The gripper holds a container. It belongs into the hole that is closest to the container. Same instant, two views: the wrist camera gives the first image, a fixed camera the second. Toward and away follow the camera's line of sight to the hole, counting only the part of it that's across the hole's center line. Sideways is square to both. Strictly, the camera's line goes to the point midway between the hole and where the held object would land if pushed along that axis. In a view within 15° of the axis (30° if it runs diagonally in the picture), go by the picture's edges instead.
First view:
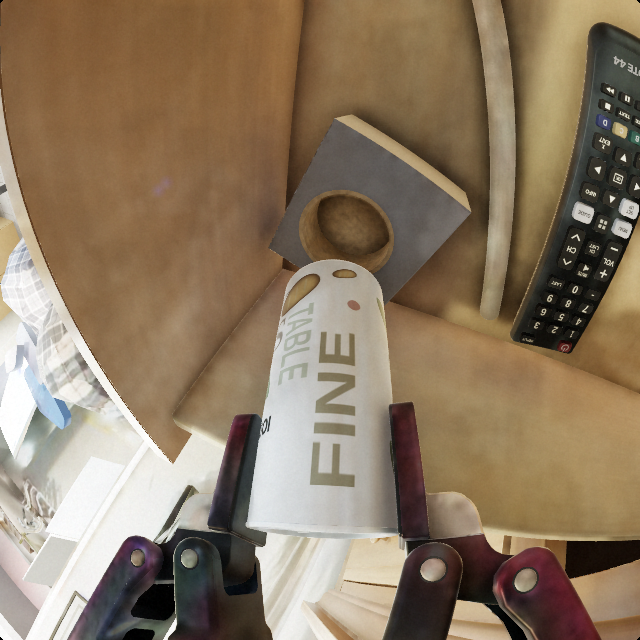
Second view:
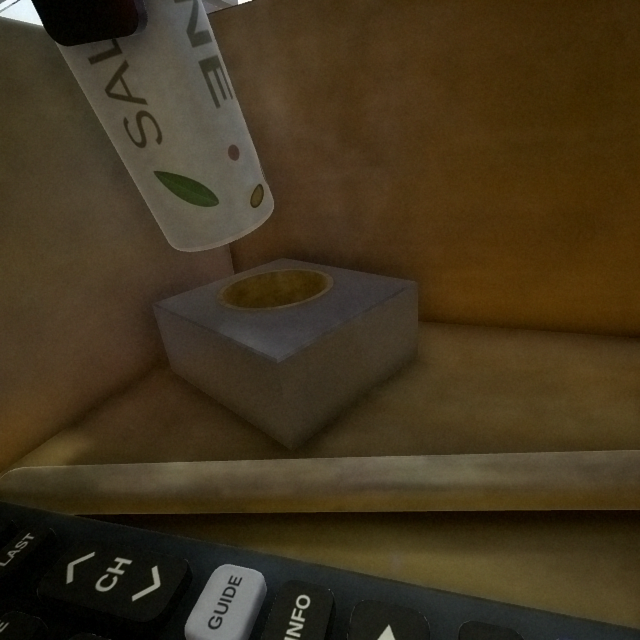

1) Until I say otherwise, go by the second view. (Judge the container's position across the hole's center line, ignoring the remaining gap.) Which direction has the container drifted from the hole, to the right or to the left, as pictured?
It has drifted to the left.
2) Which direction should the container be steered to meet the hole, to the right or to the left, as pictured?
It should be steered to the right.
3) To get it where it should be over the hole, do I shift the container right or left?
right
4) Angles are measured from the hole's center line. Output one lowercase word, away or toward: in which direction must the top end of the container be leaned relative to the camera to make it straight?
away
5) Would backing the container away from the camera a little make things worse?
Yes
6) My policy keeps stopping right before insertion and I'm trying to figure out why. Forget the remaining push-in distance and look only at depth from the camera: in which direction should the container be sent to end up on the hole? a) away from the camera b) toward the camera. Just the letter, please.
b
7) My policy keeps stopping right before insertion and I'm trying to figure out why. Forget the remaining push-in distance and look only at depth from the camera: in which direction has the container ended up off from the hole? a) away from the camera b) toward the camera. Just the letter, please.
a
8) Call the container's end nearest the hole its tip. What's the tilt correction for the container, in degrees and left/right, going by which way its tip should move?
12° left
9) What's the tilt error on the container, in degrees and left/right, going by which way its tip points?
12° right
